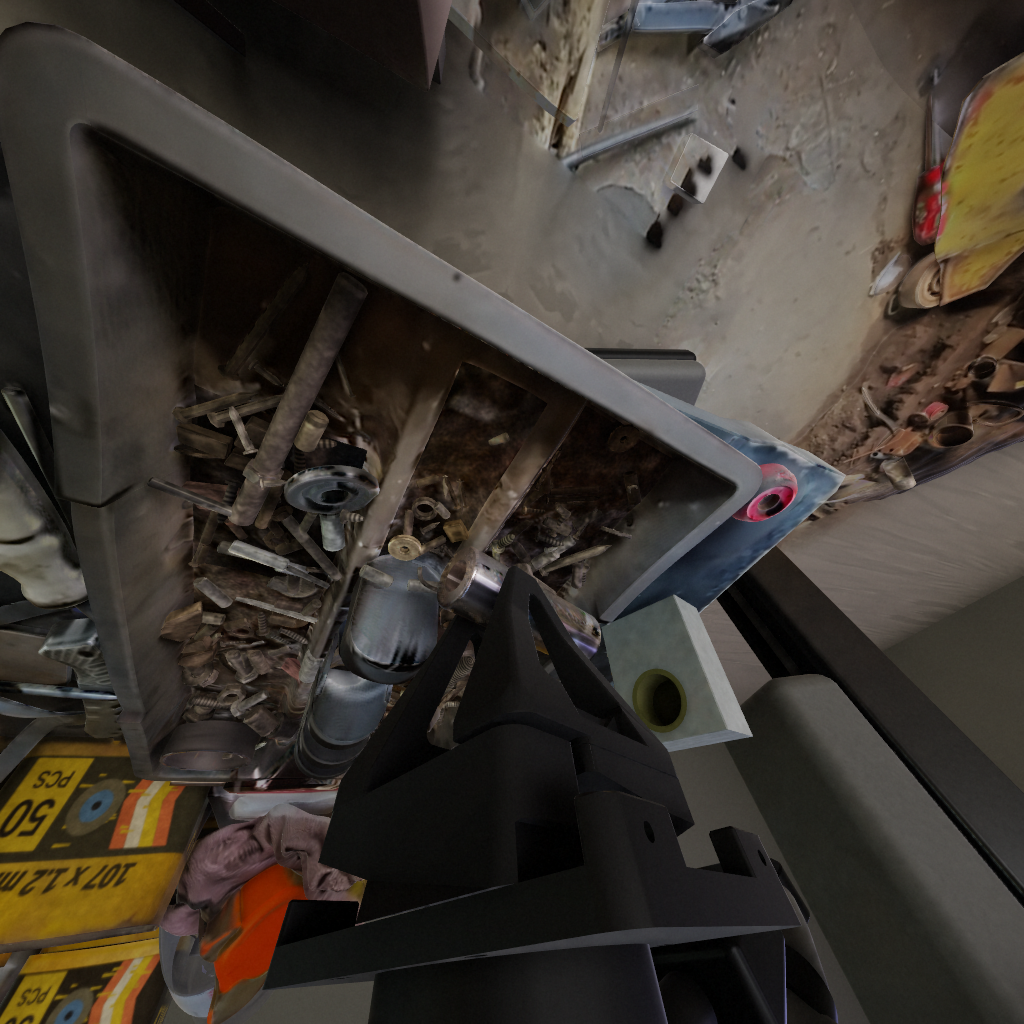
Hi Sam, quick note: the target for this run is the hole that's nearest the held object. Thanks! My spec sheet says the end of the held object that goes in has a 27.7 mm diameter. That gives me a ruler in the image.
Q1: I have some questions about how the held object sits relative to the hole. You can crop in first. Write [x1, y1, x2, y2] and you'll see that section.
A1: [350, 510, 800, 960]
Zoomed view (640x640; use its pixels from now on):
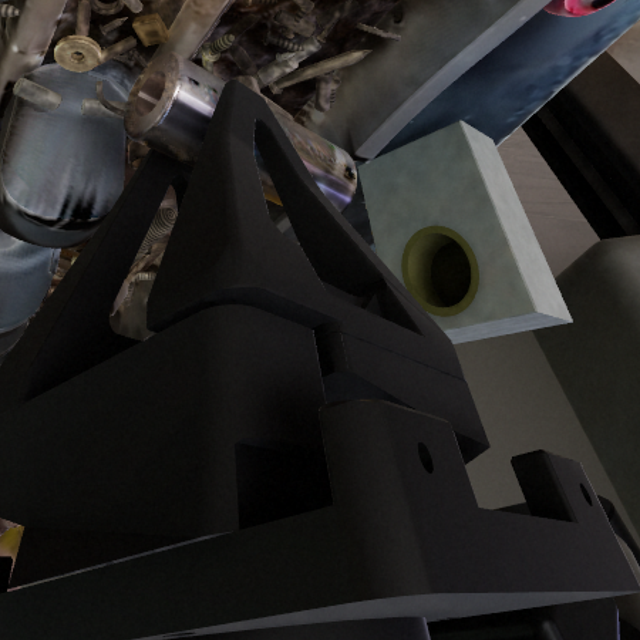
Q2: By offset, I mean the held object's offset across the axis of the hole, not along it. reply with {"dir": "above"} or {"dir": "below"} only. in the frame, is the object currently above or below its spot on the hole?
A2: {"dir": "above"}
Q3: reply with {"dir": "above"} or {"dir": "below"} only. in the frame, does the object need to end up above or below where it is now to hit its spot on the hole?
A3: {"dir": "below"}
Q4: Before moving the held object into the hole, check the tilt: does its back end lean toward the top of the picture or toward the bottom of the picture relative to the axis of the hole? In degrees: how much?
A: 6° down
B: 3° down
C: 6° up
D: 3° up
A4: D
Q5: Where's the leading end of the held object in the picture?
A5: (327, 183)
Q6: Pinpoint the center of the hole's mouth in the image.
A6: (437, 269)
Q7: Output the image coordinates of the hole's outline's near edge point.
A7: (471, 281)
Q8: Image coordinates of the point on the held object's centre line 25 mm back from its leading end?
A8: (281, 161)
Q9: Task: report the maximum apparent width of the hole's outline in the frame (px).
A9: 76
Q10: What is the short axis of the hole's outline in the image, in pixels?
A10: 62
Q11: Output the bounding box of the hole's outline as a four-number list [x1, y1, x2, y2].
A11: [408, 233, 471, 307]
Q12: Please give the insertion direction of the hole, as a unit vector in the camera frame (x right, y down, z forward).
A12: [0.75, 0.44, 0.49]
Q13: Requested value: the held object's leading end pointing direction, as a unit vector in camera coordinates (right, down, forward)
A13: [0.73, 0.49, 0.48]
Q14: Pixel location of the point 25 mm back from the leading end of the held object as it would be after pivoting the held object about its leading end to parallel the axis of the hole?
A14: (280, 165)
